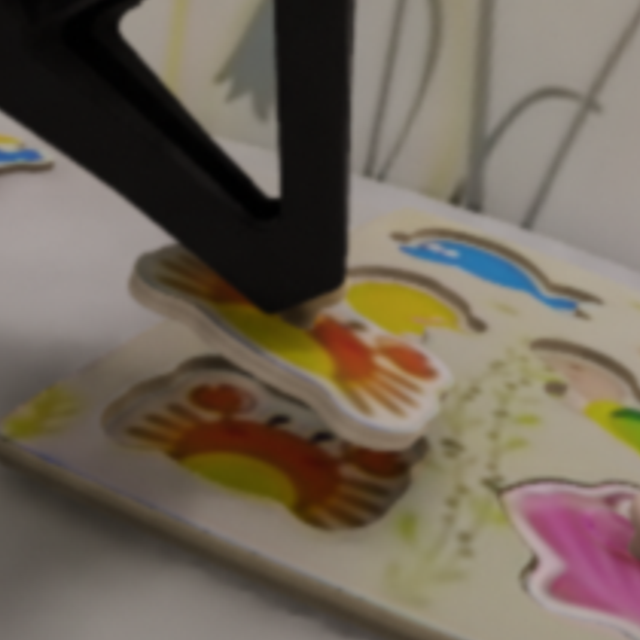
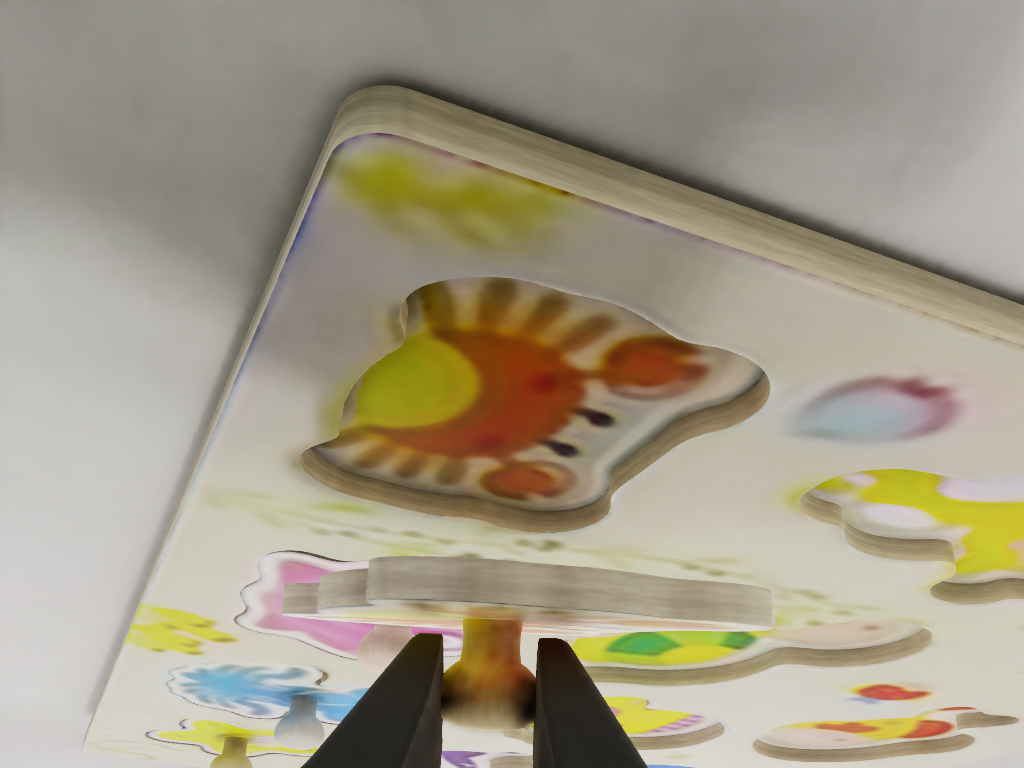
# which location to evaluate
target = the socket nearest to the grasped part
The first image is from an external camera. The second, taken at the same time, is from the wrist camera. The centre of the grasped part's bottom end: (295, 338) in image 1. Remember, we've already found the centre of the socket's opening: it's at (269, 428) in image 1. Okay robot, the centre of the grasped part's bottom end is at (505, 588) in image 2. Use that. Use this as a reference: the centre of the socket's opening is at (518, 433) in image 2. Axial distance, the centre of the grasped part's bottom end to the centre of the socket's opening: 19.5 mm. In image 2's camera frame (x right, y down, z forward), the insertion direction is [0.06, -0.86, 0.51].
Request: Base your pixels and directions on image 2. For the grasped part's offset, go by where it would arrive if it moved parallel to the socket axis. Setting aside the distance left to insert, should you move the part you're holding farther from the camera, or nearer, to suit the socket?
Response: Nearer

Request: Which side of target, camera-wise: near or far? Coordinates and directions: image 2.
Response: Far.

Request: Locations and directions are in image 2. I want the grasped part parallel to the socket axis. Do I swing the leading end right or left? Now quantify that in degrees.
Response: Right, 1°

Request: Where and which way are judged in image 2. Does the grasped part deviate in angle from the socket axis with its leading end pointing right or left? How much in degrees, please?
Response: Left, 1°

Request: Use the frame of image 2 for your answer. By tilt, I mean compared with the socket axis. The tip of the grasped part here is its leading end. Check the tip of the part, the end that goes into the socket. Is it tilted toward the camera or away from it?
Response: Toward the camera

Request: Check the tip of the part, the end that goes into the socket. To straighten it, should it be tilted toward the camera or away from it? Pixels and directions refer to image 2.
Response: Away from it

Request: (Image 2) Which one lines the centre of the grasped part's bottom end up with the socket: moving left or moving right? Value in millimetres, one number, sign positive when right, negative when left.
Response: 0

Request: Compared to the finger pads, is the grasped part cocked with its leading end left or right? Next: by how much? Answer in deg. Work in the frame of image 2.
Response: Right, 1°
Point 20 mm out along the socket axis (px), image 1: (285, 333)
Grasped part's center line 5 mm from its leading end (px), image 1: (307, 314)
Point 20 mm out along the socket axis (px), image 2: (508, 587)
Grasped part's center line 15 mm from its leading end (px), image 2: (498, 724)
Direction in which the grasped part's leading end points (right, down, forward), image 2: [0.05, -0.96, 0.28]
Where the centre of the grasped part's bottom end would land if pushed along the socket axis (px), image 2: (514, 439)
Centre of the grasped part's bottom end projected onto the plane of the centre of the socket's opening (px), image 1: (278, 430)

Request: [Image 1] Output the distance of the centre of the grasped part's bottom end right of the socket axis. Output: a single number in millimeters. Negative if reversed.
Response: 2

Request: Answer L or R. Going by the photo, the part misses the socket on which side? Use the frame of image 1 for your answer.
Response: R
